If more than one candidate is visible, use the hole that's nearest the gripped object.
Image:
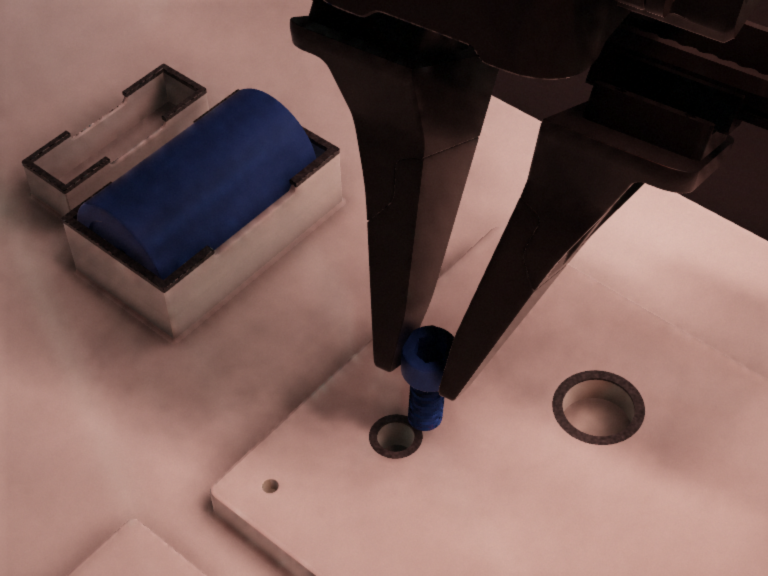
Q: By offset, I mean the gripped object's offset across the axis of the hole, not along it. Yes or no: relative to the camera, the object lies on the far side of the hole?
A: Yes
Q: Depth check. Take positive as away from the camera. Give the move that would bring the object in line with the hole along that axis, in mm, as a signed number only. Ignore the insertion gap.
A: -3
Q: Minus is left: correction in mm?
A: -7 mm
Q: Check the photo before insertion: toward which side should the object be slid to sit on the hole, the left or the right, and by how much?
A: The left, 7 mm
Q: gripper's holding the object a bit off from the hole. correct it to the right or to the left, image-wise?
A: to the left
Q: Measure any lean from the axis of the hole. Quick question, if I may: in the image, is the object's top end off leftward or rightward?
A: It is off 3° rightward.
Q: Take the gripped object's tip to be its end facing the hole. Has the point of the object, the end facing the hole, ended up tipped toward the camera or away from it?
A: Away from it
